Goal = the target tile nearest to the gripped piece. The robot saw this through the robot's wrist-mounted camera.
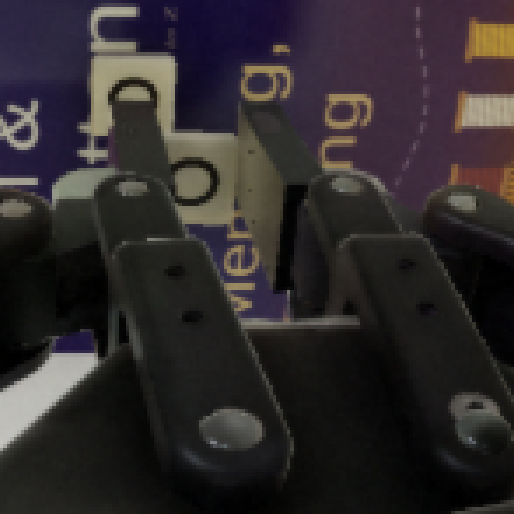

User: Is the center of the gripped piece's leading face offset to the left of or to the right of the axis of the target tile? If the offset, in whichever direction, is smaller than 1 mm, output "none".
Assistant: Right
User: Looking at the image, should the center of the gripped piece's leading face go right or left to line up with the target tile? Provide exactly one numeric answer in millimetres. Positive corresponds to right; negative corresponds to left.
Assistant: -6.4
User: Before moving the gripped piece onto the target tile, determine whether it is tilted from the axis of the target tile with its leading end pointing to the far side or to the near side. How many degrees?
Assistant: Unclear from this view: somewhere between 7° to the near side and 20° to the far side. A closer look or another angle would help.
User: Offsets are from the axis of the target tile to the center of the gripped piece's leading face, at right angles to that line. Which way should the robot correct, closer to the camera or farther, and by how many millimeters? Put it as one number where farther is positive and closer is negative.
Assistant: -11.3 mm
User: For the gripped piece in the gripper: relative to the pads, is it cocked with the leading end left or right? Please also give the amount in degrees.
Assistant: Unclear from this view: probably between 28° left and 12° right. I'd look again from closer, or from another side.
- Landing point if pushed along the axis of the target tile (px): (173, 134)
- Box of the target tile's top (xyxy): [91, 59, 177, 138]
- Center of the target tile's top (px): (133, 99)
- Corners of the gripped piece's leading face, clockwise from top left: (145, 130), (237, 132), (228, 217), (140, 216)
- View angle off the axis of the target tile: 21°
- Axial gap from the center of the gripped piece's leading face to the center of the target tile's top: 22.7 mm
